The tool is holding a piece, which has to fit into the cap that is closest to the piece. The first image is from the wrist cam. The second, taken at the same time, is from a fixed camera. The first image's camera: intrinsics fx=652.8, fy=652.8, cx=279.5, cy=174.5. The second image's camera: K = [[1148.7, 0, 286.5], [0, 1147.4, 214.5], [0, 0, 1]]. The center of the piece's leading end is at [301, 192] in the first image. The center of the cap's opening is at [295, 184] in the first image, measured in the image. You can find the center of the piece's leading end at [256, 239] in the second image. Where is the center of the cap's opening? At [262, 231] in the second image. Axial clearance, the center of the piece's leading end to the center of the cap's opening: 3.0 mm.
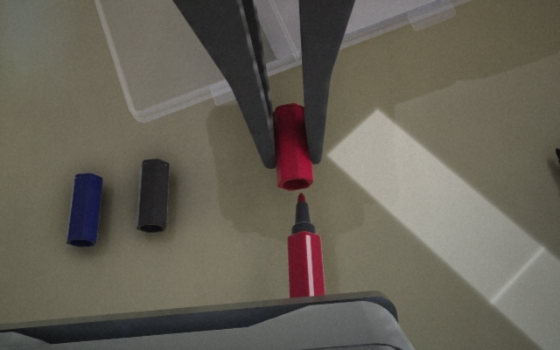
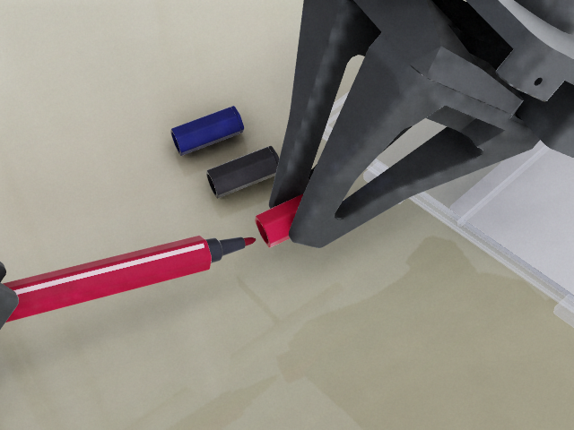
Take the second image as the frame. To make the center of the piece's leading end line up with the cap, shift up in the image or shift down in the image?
Up
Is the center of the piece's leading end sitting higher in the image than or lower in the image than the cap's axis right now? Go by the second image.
Lower
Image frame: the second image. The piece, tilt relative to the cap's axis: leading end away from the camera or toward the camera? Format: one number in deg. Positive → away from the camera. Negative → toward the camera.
+12
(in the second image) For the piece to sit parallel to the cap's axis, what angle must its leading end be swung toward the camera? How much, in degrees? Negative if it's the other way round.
+12
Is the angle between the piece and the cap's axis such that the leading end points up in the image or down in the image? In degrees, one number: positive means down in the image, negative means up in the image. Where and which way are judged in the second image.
+10
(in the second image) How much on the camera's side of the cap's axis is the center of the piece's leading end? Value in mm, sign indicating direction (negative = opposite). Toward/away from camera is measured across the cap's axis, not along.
+1
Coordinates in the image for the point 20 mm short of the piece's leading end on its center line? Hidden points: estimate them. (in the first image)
[304, 247]
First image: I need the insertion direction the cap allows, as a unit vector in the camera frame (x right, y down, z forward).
[-0.07, -0.92, 0.38]
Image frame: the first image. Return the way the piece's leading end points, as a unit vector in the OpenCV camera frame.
[-0.03, -0.79, 0.62]
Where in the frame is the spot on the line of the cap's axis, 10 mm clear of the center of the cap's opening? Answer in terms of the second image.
[233, 245]
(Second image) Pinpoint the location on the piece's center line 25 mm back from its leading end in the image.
[182, 257]
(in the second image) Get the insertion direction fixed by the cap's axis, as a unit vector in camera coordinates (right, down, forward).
[0.89, -0.41, 0.22]
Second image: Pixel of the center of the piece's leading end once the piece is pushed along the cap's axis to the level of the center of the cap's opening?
[264, 235]
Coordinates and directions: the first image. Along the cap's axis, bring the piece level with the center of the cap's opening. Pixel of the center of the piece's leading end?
[300, 184]
